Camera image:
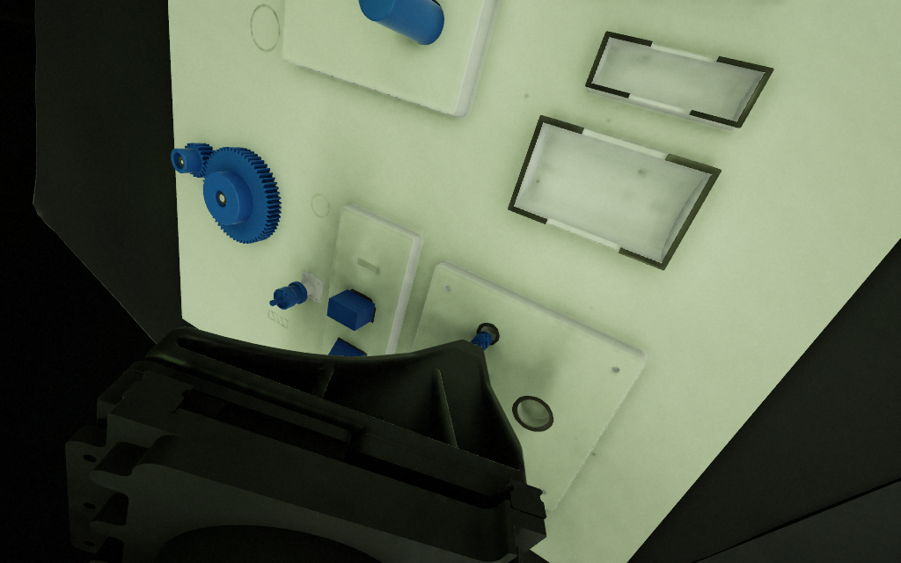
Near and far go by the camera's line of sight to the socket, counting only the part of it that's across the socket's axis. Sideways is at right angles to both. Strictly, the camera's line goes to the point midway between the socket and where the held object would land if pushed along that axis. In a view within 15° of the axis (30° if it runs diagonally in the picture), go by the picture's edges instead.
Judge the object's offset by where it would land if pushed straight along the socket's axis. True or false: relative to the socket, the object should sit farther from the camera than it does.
False
